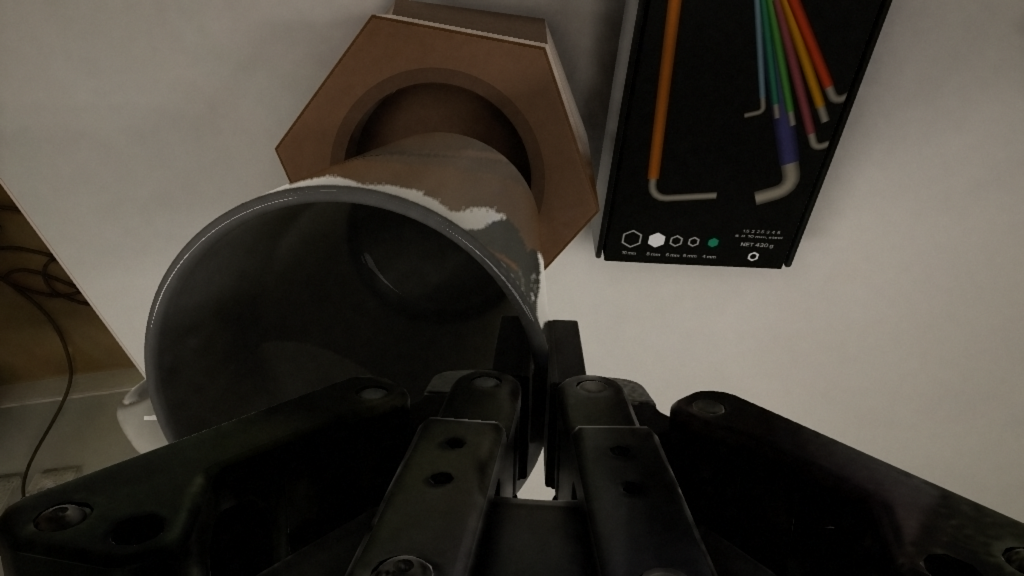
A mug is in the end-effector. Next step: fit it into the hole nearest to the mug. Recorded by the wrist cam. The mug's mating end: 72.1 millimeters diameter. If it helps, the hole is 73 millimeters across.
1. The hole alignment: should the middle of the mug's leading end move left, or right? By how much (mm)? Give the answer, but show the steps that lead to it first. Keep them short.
Leading end at [442, 230], hole at [436, 180]
Gap along the axis ≈ 26.9 mm
Pushed straight in, it lands at [453, 212]
Its miss has a component of 15.8 px right
Scale that way ≈ 2.55 px/mm
Offset = 15.8 / 2.55 = 6.2 mm
So: 6.2 mm left
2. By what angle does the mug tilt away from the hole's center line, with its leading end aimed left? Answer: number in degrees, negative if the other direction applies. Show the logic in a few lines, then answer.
Leading end at [442, 230]
50 mm back along its center line: [416, 273]
If it were straight, that would be at [416, 274]
The difference has a component of 0.2 px left
At about 3.33 px/mm, that's 0.2 / 3.33 = 0.1 mm
Its tail end leans asin(0.1 / 50) = 0° that way
So: 0
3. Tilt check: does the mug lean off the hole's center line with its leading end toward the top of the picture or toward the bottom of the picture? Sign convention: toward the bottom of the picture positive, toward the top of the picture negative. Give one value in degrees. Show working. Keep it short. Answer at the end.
Leading end at [442, 230]
50 mm back along its center line: [416, 273]
If it were straight, that would be at [416, 274]
The difference has a component of 0.8 px toward the top of the picture
At about 3.2 px/mm, that's 0.8 / 3.2 = 0.2 mm
Its tail end leans asin(0.2 / 50) = 0° that way
So: 0
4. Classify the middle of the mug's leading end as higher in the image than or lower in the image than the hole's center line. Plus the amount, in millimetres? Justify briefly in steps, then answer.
Leading end at [442, 230], hole at [436, 180]
Gap along the axis ≈ 26.9 mm
Pushed straight in, it lands at [453, 212]
Its miss has a component of 32.3 px toward the bottom of the picture
Scale that way ≈ 2.53 px/mm
Offset = 32.3 / 2.53 = 12.8 mm
So: 12.8 mm lower
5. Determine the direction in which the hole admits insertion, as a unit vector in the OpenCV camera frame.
[0.07, -0.33, 0.94]
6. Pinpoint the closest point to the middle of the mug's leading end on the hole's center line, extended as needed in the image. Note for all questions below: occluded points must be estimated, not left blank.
[424, 195]
